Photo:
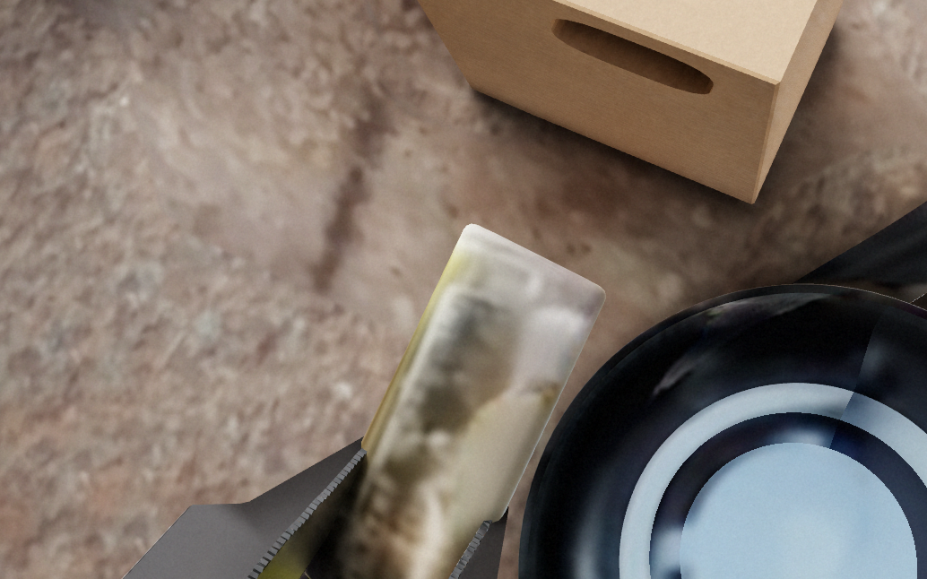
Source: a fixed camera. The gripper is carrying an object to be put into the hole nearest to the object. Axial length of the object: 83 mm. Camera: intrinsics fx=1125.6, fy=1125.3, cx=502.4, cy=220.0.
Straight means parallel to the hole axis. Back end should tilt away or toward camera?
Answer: toward
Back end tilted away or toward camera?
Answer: away
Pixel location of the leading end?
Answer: (538, 253)
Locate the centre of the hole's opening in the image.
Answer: (630, 56)
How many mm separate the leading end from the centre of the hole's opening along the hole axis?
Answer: 34 mm
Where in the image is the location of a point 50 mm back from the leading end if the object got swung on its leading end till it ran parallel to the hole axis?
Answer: (395, 559)
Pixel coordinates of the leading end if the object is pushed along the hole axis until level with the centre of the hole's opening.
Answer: (629, 57)
